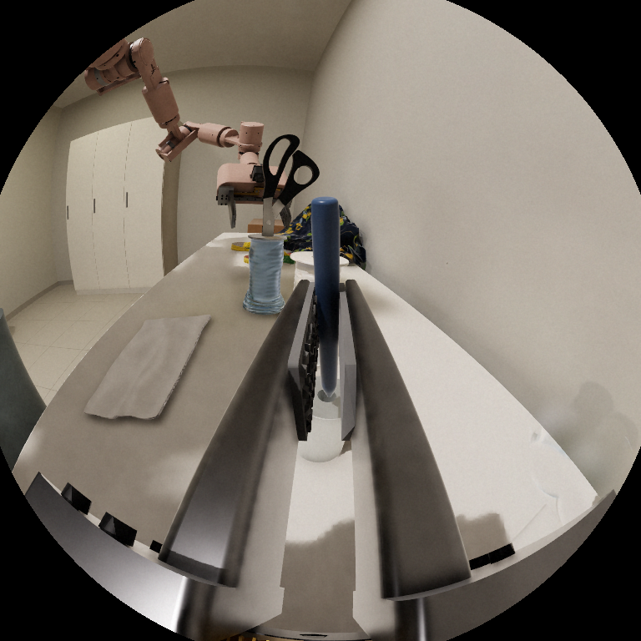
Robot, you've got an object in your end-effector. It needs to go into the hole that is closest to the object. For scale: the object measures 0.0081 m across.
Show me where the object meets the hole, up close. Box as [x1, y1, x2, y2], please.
[250, 300, 380, 430]
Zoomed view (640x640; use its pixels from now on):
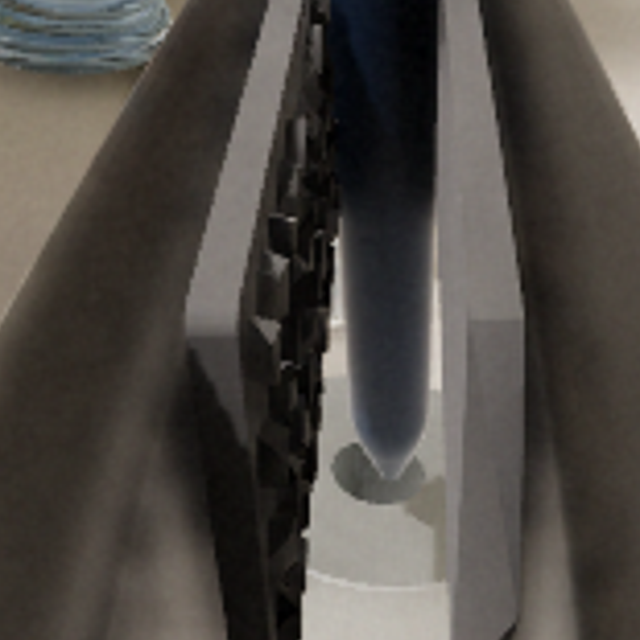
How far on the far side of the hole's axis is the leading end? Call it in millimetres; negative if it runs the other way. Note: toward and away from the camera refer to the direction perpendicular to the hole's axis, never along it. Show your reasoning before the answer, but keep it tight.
Leading end at [390, 478], hole at [378, 471]
Gap along the axis ≈ 7.3 mm
Pushed straight in, it lands at [381, 522]
Its miss has a component of 49.4 px towards the camera
Scale that way ≈ 5.92 px/mm
Offset = 49.4 / 5.92 = 8.3 mm
So: -8.3
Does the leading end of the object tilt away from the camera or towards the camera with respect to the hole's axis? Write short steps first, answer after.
If it were straight, the object would be seen about 46° from end-on
It's seen about 30° from end-on
Its top leans 46 - 30 = 16° towards the camera, so its leading end points away from the camera
So: Away
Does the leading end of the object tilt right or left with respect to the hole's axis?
Right
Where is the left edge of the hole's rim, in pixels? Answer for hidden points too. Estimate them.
[332, 462]
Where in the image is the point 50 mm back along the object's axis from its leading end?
[384, 152]
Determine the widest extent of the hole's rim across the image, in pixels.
95 px
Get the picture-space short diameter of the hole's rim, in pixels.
64 px
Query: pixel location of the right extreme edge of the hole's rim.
[425, 480]
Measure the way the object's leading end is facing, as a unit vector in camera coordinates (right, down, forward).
[0.04, 0.75, 0.66]
